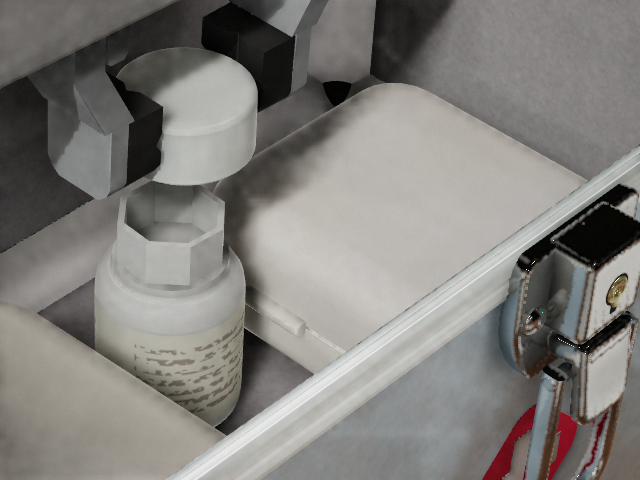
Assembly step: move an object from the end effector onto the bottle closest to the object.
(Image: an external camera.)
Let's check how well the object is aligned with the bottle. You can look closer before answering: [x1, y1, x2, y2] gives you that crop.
[0, 50, 340, 390]
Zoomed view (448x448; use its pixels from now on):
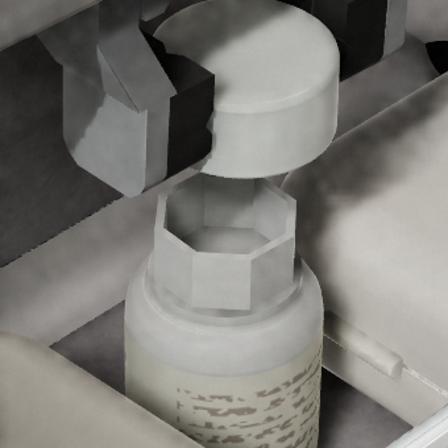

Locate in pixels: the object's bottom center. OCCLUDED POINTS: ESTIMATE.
(242, 121)

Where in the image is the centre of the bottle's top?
(226, 214)

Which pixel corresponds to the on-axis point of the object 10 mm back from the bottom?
(243, 70)

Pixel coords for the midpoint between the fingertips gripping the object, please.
(236, 113)

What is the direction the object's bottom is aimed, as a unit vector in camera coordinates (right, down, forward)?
[-0.05, 0.77, 0.63]

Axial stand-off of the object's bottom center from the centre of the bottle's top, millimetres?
23 mm

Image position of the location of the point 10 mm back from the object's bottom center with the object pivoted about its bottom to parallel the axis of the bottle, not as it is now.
(244, 70)

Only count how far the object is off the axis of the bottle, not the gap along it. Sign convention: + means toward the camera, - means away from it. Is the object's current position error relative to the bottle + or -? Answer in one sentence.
The error is +.

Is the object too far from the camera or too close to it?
Too close to the camera, by 5 mm.

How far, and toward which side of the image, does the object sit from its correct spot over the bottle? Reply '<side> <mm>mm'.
right 2mm
